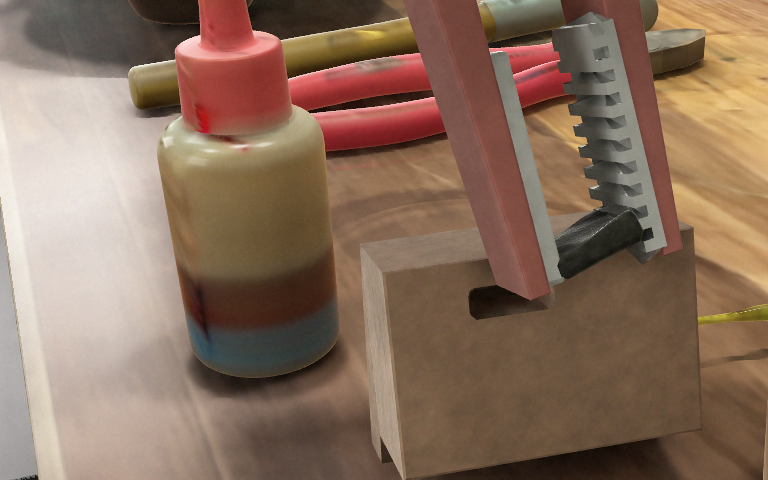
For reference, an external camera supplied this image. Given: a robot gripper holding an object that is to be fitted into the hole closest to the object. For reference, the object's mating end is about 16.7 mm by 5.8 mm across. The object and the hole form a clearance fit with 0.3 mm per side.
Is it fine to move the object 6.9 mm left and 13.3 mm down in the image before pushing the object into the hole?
Not yet. Tilt the object's rear end 2.9 degrees right and 10.3 degrees down in the image, pivoting on its leading end. Twist it 19.9 degrees clockwise, as seen from its rear end. Then make that move, and guide it straight in.
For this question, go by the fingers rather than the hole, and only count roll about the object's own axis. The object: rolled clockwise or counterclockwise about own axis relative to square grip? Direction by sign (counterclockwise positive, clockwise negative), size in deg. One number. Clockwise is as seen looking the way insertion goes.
10.6
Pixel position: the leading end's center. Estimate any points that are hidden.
[565, 242]
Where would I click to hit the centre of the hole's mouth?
[512, 298]
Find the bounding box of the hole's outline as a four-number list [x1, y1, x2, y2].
[467, 276, 555, 321]
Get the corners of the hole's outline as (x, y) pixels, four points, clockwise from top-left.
[467, 289], [553, 276], [555, 307], [470, 321]
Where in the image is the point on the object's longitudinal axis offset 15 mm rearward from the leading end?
[588, 246]
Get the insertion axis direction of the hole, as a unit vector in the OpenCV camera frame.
[-0.19, -0.21, 0.96]
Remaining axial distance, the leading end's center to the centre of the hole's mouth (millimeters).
10.8 mm
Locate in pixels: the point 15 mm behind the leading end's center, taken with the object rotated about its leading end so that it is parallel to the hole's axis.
[592, 261]
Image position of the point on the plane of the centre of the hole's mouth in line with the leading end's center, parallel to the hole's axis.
[548, 230]
